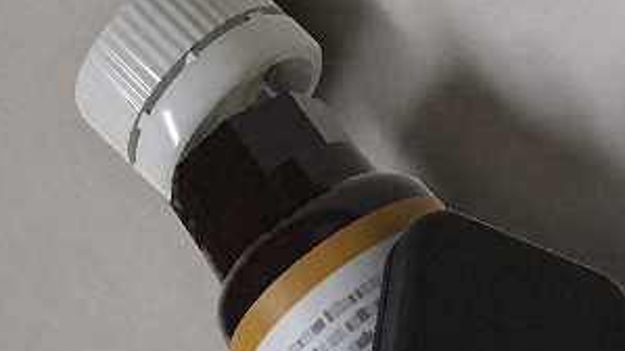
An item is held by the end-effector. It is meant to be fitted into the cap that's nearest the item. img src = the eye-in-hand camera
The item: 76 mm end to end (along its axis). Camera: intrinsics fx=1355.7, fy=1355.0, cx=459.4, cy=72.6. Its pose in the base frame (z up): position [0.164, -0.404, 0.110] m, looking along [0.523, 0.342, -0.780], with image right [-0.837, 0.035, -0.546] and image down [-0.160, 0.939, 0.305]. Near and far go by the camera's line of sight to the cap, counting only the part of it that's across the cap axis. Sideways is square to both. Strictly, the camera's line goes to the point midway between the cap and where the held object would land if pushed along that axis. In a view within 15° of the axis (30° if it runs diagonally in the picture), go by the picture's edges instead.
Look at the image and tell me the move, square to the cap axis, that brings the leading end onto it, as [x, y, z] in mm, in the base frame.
[1.9, 3.1, -6.7]

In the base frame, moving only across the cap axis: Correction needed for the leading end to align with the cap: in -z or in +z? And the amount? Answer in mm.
-z, 6.7 mm

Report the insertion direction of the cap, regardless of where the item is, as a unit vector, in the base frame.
[0.85, -0.53, 0.00]

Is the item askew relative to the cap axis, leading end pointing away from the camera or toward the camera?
away

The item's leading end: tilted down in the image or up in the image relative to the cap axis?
up

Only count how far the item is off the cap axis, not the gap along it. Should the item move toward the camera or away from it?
away

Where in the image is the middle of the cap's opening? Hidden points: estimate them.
(248, 125)

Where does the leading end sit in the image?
(246, 151)

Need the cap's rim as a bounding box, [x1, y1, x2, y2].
[181, 56, 312, 191]

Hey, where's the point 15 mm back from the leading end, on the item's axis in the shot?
(331, 268)

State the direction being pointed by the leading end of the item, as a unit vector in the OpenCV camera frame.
[-0.59, -0.72, 0.36]

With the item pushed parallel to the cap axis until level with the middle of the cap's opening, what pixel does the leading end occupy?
(215, 122)

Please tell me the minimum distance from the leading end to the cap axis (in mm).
7.6 mm
